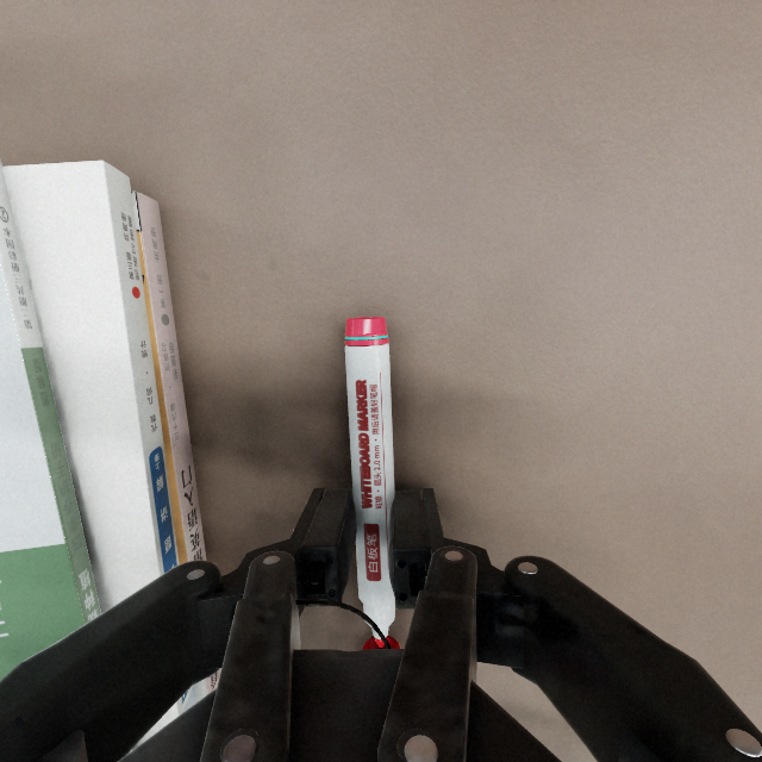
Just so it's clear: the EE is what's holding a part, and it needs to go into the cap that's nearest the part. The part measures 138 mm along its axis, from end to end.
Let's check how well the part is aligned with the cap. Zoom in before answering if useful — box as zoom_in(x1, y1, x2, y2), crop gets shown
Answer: zoom_in(320, 570, 440, 690)
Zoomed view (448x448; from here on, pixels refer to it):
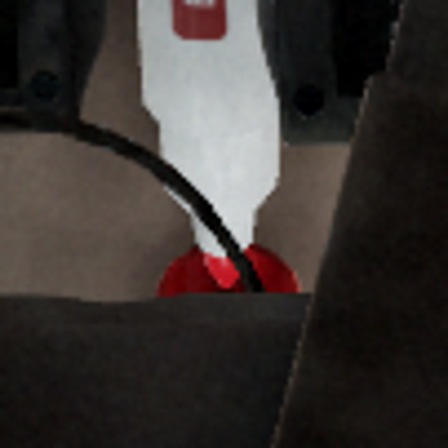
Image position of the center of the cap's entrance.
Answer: (227, 291)
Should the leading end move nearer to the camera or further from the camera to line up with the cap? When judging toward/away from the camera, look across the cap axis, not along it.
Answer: further
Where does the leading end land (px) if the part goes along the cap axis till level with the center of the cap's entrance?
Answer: (227, 301)
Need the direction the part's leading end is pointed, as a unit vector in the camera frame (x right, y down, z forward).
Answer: [0.04, 0.98, 0.17]
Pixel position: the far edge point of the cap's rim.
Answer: (224, 247)
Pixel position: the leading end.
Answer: (226, 282)
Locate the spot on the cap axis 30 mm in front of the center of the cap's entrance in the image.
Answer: (215, 51)
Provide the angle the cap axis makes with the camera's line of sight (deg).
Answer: 50
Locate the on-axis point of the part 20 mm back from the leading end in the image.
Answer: (219, 124)
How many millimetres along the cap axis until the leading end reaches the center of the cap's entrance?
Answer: 2.4 mm
